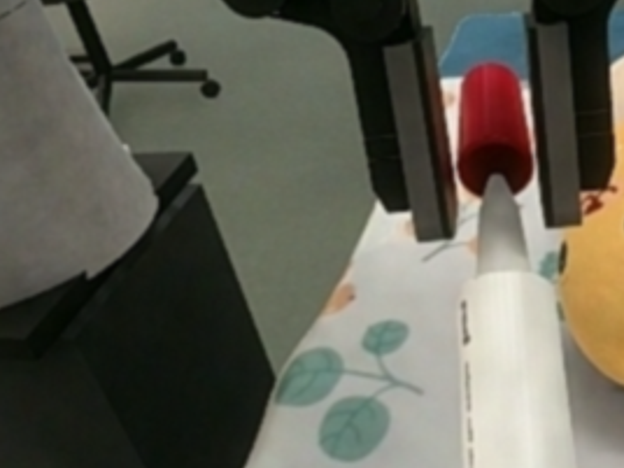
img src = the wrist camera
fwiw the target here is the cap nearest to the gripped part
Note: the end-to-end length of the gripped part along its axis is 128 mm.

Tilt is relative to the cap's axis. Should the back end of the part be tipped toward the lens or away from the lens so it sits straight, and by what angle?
Toward the lens, 20.8°
